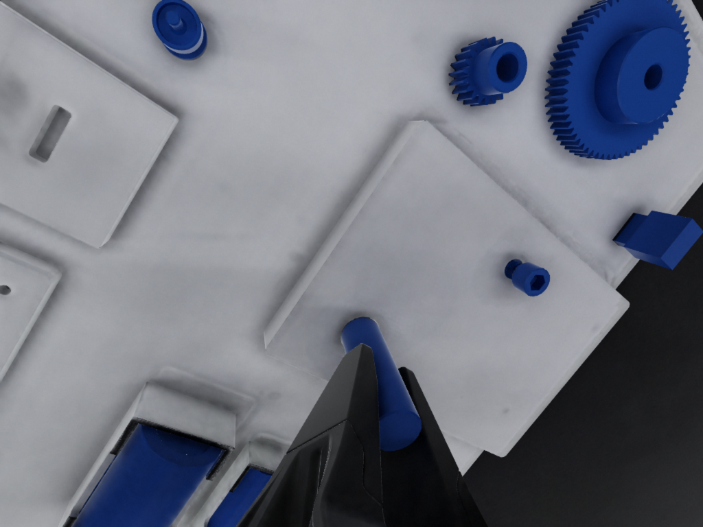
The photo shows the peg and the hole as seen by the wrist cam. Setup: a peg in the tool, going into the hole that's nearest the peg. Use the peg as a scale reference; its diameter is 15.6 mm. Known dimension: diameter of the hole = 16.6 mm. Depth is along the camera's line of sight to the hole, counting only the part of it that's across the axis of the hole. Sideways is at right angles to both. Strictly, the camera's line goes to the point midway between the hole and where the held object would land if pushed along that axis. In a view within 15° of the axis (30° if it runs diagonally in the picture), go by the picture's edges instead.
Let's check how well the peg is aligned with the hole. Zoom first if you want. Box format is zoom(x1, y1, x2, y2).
zoom(270, 260, 430, 420)
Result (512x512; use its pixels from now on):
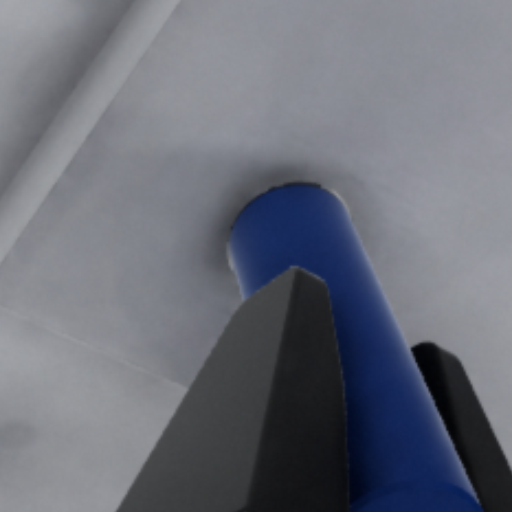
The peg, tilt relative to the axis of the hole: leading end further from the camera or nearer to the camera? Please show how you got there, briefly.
If it were straight, the peg would be seen about 34° from end-on
It's seen about 36° from end-on
Its back end leans 36 - 34 = 2° further from the camera, so its leading end points nearer to the camera
Answer: nearer
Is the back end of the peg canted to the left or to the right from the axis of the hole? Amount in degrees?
left, 6°
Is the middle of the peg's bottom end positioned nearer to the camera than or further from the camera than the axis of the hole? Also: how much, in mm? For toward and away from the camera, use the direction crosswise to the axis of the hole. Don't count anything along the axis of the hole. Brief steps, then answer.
Leading end at (289, 235), hole at (291, 241)
Gap along the axis ≈ 3.3 mm
Pushed straight in, it lands at (282, 222)
Its miss has a component of 21.1 px nearer to the camera
Scale that way ≈ 6.57 px/mm
Offset = 21.1 / 6.57 = 3.2 mm
Answer: nearer, 3.2 mm
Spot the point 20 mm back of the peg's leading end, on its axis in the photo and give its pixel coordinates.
(327, 338)
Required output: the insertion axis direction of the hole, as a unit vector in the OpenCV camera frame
[-0.26, -0.33, 0.91]
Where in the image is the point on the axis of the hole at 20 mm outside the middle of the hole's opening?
(341, 330)
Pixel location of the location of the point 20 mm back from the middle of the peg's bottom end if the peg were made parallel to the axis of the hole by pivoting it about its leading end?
(341, 325)
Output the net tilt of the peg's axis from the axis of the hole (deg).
6°
